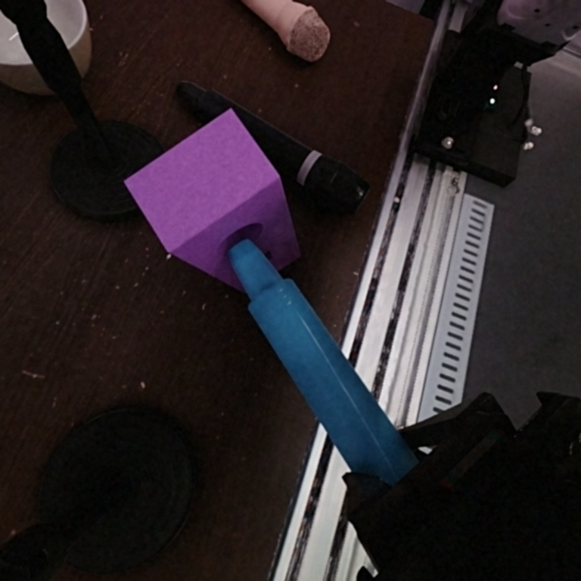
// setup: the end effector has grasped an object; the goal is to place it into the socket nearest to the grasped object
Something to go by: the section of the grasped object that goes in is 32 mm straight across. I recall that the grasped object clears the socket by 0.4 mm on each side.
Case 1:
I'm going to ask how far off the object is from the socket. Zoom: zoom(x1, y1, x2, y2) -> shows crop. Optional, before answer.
zoom(130, 150, 390, 410)
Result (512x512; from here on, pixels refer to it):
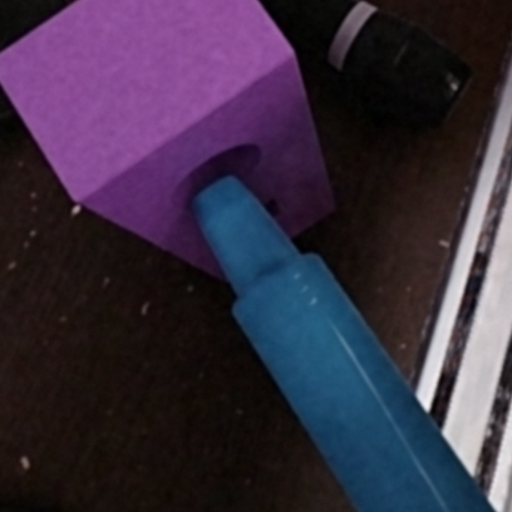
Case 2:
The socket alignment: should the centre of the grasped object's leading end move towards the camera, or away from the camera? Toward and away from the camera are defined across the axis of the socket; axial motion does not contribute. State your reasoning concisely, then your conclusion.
Leading end at (213, 191), socket at (216, 177)
Gap along the axis ≈ 1.0 mm
Pushed straight in, it lands at (212, 188)
Its miss has a component of 6.3 px away from the camera
Scale that way ≈ 1.12 px/mm
Offset = 6.3 / 1.12 = 5.6 mm
So: Towards
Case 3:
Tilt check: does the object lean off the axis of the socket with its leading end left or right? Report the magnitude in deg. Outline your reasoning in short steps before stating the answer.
Leading end at (213, 191)
50 mm back along its center line: (300, 321)
If it were straight, that would be at (300, 321)
The difference has a component of 0.1 px left
At about 3.28 px/mm, that's 0.1 / 3.28 = 0.0 mm
Its back end leans asin(0.0 / 50) = 0° that way
So: 0 degrees
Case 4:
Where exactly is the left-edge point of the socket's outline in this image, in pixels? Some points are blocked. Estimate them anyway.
(172, 207)
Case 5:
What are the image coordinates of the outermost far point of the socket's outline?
(226, 192)
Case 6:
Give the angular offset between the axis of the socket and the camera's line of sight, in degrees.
70 degrees
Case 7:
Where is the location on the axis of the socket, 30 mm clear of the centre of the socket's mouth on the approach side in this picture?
(269, 256)
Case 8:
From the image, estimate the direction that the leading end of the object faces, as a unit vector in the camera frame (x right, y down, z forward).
[-0.55, -0.81, 0.18]
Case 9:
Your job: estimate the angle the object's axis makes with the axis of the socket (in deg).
1 degree
